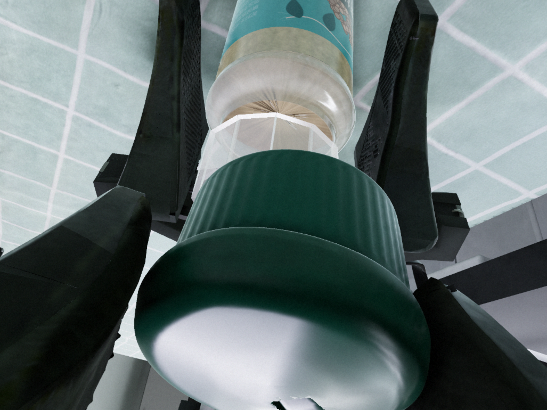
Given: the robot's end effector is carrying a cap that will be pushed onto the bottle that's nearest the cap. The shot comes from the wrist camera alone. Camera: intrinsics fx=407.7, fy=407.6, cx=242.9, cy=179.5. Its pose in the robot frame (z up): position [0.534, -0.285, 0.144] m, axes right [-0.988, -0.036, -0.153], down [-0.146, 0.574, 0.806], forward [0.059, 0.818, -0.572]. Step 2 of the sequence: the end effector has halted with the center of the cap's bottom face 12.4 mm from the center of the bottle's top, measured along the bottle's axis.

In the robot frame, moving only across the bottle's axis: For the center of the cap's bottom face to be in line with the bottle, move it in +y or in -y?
+y
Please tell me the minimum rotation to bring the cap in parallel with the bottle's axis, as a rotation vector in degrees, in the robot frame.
[-15, -2, 0]
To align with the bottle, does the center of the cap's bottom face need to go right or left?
Left
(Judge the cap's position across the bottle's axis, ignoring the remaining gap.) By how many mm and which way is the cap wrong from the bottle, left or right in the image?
5.7 mm right
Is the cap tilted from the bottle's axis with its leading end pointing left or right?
Right
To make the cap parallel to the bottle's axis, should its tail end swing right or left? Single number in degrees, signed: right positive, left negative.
2
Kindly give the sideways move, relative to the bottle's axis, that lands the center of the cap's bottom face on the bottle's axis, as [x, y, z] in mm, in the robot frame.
[5.1, 14.6, 0.0]
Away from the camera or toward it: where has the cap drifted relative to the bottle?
Toward it
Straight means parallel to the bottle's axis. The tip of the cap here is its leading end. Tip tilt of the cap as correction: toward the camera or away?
As correction, the tip should be tilted 15° toward the camera.
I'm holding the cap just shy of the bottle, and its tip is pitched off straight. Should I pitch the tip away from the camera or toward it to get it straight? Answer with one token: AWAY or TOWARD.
TOWARD
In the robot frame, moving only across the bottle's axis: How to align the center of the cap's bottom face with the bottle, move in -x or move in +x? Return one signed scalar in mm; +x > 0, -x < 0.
5.1
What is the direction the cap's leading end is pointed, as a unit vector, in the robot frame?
[-0.04, 0.26, -0.97]
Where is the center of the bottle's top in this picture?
(263, 208)
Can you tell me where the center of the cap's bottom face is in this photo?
(291, 231)
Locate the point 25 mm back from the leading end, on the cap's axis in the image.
(272, 383)
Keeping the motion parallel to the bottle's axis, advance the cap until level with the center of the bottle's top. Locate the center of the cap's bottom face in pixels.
(297, 171)
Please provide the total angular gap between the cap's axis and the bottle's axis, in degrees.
15 degrees
